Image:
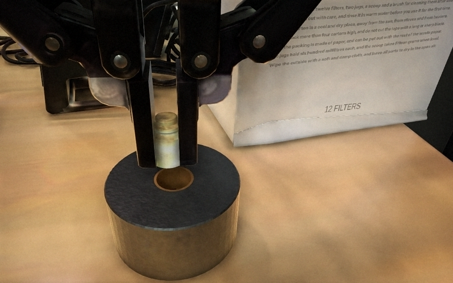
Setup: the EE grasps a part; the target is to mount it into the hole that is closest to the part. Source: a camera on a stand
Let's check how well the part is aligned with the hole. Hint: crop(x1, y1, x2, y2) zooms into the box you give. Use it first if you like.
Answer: crop(110, 80, 220, 190)
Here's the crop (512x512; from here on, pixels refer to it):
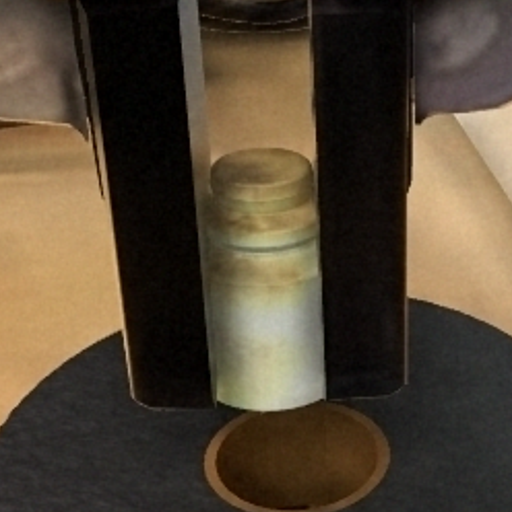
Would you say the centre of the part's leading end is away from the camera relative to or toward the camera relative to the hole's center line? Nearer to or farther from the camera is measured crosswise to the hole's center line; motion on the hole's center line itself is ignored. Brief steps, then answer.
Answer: Leading end at (273, 375), hole at (297, 456)
Gap along the axis ≈ 6.7 mm
Pushed straight in, it lands at (277, 433)
Its miss has a component of 24.8 px away from the camera
Scale that way ≈ 6.87 px/mm
Offset = 24.8 / 6.87 = 3.6 mm
Final answer: away
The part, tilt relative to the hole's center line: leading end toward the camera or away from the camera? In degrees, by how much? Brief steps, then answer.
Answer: If it were straight, the part would be seen about 53° from end-on
It's seen about 60° from end-on
Its top leans 60 - 53 = 7° away from the camera, so its leading end points toward the camera
Final answer: toward, 7 degrees
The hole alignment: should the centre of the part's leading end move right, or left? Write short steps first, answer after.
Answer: Leading end at (273, 375), hole at (297, 456)
Gap along the axis ≈ 6.7 mm
Pushed straight in, it lands at (277, 433)
Its miss has a component of 18.6 px left
Scale that way ≈ 11.02 px/mm
Offset = 18.6 / 11.02 = 1.7 mm
Final answer: right
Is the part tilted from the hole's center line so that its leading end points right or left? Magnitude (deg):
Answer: 0 degrees
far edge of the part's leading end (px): (271, 338)
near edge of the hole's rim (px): (301, 510)
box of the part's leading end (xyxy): [197, 338, 349, 415]
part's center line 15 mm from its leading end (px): (264, 225)
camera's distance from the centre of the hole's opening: 14.5 cm
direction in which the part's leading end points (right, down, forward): [-0.03, 0.89, 0.46]
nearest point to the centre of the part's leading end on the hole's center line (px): (294, 398)
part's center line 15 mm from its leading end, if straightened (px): (263, 235)
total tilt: 6 degrees
